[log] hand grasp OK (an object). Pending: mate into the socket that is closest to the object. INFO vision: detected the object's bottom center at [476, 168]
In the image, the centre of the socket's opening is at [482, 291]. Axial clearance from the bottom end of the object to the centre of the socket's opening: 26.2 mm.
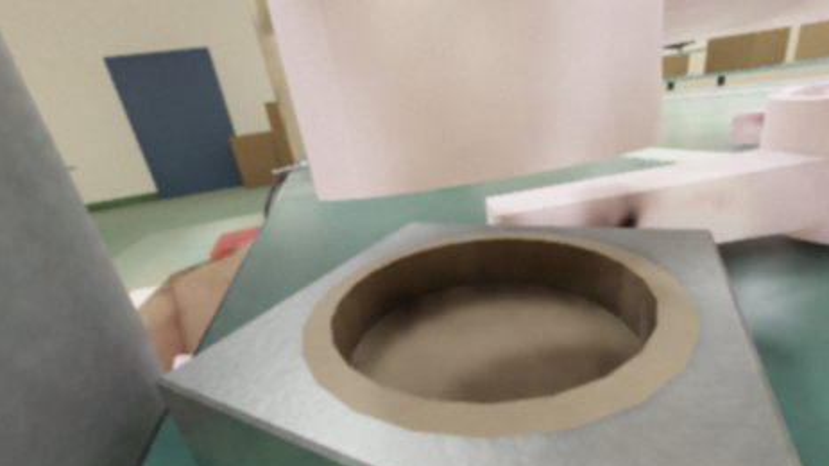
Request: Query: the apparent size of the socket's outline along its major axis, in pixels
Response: 327 px
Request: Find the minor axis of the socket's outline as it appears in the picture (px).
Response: 164 px
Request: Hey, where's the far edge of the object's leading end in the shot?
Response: [475, 162]
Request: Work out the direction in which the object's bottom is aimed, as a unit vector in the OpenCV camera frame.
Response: [0.17, 0.95, 0.26]
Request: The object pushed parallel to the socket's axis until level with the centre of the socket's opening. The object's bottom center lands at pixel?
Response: [487, 290]
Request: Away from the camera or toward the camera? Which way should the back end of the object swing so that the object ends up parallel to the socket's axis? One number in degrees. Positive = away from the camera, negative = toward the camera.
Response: -6
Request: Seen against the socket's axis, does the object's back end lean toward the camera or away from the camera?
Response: Away
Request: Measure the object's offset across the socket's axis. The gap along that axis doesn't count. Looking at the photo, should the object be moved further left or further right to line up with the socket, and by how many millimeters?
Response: Further left, 1.2 mm
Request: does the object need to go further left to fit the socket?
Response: yes
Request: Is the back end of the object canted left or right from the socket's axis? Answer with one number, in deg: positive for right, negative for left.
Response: -2
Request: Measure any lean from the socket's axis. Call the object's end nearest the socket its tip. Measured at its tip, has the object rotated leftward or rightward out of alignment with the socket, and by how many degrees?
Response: Rightward, 2°
